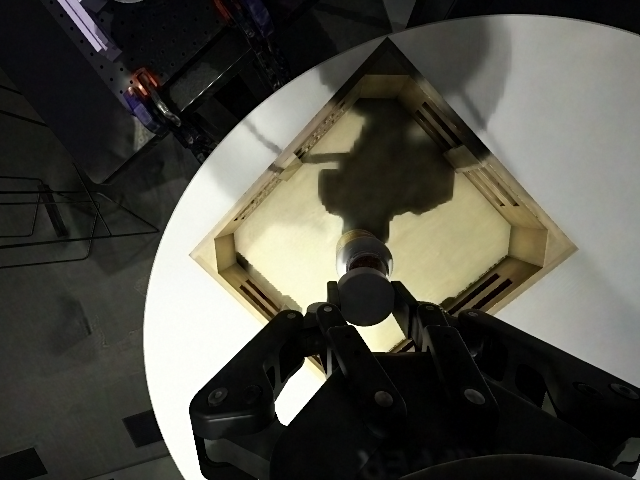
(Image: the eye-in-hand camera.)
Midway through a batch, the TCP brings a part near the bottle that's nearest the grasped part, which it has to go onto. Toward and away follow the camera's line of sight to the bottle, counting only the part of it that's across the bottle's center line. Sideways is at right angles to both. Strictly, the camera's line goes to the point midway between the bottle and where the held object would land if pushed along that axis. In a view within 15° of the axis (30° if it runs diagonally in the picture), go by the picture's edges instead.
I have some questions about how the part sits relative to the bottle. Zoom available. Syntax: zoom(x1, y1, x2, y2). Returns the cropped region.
zoom(300, 250, 400, 350)
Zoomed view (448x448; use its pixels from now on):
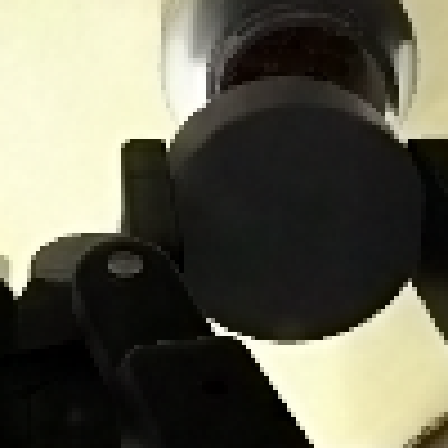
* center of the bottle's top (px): (305, 104)
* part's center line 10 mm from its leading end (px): (293, 225)
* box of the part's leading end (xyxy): [155, 75, 408, 305]
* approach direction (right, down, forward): [0.07, -0.16, 0.99]
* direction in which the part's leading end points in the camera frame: [0.00, -0.25, 0.97]

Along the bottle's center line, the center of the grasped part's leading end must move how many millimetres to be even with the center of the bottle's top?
Can't tell exactly at this size: roughly 35 to 56 mm. A closer look would settle it.
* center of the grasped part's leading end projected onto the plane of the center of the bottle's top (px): (258, 119)
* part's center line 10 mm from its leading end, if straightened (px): (289, 219)

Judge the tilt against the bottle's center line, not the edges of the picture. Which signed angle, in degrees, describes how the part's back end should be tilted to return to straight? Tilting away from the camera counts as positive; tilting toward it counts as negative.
-7°

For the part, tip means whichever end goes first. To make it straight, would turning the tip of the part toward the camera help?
No

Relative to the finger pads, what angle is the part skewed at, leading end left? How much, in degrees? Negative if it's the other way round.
0

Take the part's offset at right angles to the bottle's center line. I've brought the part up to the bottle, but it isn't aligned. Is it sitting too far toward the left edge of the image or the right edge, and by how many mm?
The left edge, 9.5 mm

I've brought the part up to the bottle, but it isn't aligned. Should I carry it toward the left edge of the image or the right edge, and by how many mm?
The right edge, 9.5 mm
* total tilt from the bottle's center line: 7°
